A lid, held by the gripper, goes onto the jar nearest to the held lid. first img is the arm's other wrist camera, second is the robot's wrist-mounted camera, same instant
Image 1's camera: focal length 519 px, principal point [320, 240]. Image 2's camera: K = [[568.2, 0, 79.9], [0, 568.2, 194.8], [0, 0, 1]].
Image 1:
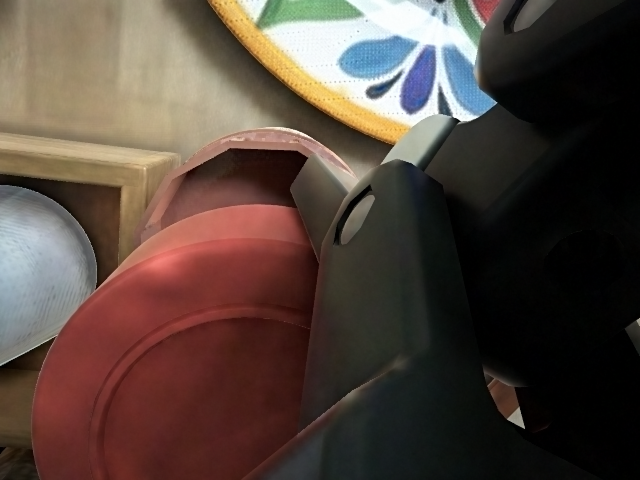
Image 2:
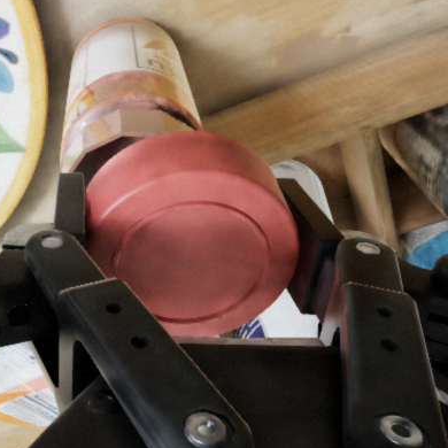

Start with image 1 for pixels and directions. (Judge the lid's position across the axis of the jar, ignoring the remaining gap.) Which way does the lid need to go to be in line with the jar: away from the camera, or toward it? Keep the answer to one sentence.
It needs to go toward the camera.

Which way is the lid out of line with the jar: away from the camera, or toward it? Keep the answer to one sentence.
It is out of line away from the camera.

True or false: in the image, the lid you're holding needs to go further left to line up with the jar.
True

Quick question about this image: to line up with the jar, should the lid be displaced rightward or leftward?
It should be displaced leftward.

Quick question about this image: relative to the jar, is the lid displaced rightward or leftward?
It's displaced rightward.
